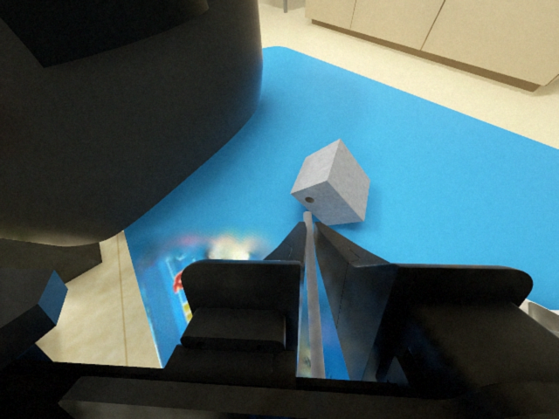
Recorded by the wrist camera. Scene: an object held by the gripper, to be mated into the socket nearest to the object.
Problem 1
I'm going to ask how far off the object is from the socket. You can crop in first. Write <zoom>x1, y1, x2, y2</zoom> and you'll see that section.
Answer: <zoom>260, 150, 360, 250</zoom>
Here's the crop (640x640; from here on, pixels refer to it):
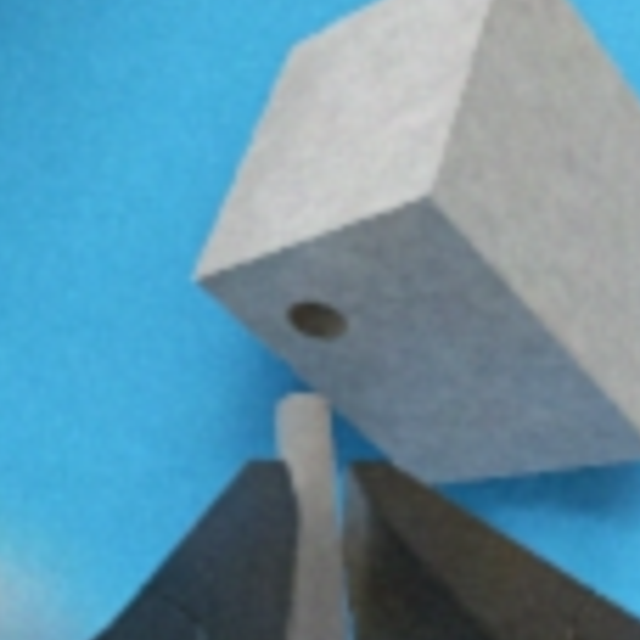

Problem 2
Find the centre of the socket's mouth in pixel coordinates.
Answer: [317, 320]

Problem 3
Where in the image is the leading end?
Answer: [302, 405]

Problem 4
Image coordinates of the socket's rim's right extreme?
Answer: [347, 330]

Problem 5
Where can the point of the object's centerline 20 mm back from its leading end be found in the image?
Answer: [313, 566]

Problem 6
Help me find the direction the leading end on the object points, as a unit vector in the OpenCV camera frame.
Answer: [0.03, -0.82, 0.57]

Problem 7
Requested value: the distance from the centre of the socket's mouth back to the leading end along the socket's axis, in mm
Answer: 8.9 mm

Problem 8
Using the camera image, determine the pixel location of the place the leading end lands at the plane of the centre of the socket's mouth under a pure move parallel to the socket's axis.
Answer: [323, 343]

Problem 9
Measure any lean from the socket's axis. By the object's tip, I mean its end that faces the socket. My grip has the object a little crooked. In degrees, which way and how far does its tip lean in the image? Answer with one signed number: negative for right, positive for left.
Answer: 19°

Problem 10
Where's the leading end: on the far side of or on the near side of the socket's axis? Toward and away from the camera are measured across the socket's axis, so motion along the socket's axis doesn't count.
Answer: Far side

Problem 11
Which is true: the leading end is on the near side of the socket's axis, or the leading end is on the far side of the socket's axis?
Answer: Far side

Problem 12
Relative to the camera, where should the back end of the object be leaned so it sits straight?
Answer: Away from the camera

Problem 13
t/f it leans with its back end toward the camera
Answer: true
